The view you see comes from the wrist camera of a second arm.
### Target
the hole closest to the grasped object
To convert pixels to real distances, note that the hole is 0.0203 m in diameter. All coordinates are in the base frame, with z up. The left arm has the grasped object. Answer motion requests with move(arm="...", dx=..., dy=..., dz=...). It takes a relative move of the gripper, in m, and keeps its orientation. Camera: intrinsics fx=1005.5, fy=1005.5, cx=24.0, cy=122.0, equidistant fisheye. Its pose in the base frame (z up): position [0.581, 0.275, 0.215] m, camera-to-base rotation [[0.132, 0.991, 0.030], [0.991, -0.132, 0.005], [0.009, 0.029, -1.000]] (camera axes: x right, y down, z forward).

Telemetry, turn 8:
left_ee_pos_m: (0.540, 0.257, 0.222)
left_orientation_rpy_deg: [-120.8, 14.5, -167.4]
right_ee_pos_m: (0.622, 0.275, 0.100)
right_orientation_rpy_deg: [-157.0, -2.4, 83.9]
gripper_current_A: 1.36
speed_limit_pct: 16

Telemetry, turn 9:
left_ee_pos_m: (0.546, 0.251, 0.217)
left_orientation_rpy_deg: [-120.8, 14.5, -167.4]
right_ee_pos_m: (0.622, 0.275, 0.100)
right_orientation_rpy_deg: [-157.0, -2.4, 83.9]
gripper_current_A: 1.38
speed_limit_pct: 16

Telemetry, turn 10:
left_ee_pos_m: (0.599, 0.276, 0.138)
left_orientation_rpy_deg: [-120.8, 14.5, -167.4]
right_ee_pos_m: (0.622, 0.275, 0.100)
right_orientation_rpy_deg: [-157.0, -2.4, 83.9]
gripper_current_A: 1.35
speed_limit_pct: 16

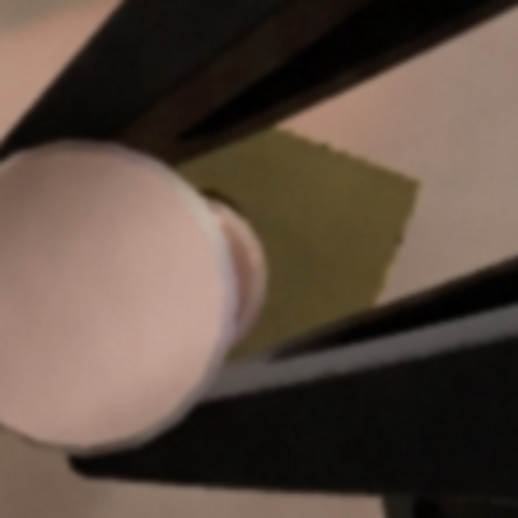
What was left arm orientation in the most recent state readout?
[-120.8, 14.5, -167.4]

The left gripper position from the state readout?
(0.599, 0.276, 0.138)

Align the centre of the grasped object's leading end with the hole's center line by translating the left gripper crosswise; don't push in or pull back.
move(arm="left", dx=-0.003, dy=-0.003, dz=-0.001)
